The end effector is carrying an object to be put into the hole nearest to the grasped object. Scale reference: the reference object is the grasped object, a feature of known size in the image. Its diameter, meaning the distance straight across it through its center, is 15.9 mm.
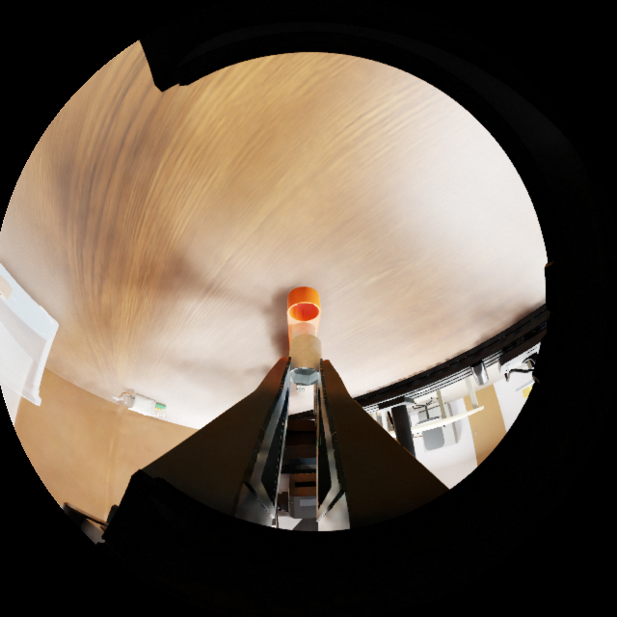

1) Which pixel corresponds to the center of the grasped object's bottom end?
[306, 344]
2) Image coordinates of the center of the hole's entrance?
[304, 312]
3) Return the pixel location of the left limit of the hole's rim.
[289, 313]
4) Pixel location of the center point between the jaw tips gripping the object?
[305, 369]
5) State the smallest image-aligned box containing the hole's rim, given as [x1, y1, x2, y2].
[289, 303, 318, 320]
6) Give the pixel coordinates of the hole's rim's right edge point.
[318, 311]
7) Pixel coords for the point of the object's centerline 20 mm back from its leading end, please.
[304, 376]
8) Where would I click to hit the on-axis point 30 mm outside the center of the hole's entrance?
[306, 362]
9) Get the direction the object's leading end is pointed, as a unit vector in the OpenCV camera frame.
[0.02, -0.61, 0.79]
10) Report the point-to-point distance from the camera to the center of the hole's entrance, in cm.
12.0 cm
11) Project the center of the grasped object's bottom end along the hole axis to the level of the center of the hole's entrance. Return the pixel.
[304, 316]
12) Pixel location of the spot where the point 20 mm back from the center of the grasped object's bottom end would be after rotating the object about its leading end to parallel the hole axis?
[307, 380]
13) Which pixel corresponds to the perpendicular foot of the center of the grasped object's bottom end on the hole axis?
[305, 340]
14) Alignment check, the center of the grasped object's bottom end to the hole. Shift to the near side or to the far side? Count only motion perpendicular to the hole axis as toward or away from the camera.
near side
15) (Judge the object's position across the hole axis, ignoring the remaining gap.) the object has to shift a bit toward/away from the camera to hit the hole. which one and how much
toward, 3.4 mm
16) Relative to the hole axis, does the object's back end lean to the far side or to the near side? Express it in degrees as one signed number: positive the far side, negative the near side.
-14
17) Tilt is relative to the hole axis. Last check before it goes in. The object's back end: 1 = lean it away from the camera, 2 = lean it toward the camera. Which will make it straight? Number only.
1
